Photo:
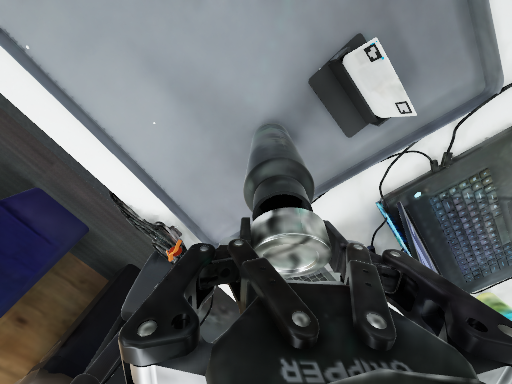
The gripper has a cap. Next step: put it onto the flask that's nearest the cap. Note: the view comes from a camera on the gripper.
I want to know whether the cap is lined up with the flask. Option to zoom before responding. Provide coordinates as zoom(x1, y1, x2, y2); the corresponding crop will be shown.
zoom(210, 180, 340, 310)
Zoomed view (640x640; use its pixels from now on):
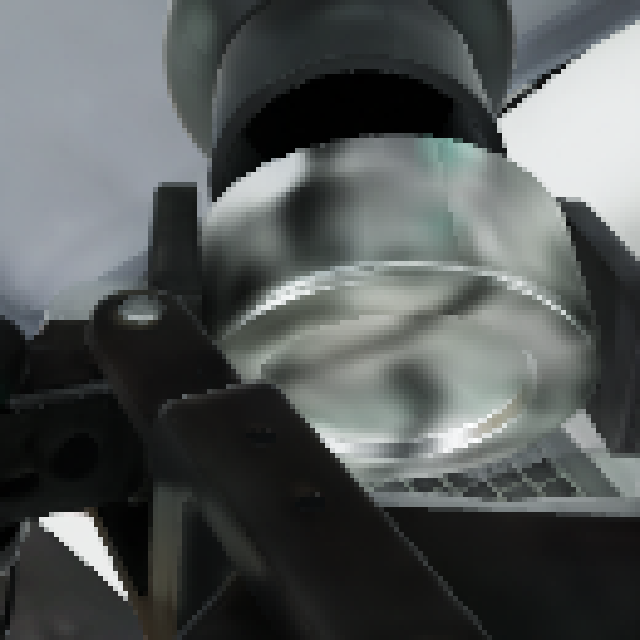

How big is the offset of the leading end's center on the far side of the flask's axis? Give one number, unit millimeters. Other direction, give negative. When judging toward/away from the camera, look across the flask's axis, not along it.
+4.6

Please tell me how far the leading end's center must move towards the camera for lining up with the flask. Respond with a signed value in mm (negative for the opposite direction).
+4.6

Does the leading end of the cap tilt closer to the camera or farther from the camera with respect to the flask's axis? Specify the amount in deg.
16° closer

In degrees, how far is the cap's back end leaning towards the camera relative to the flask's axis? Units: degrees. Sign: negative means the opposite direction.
-16

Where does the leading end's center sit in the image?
(376, 257)

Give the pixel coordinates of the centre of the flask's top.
(358, 188)

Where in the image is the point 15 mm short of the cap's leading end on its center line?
(387, 343)

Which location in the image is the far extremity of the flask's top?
(377, 305)

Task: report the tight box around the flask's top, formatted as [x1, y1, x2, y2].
[207, 53, 510, 305]

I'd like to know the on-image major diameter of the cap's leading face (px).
375

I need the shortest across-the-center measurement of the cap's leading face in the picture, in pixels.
221

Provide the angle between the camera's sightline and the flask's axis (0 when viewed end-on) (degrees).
35

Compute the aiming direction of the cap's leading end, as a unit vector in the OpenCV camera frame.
[0.00, -0.68, 0.73]

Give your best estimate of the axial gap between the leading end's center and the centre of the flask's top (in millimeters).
12.6

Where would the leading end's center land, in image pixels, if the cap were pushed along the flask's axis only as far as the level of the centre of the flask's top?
(368, 209)

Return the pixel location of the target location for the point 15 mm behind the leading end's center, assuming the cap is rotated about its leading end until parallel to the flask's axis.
(387, 323)
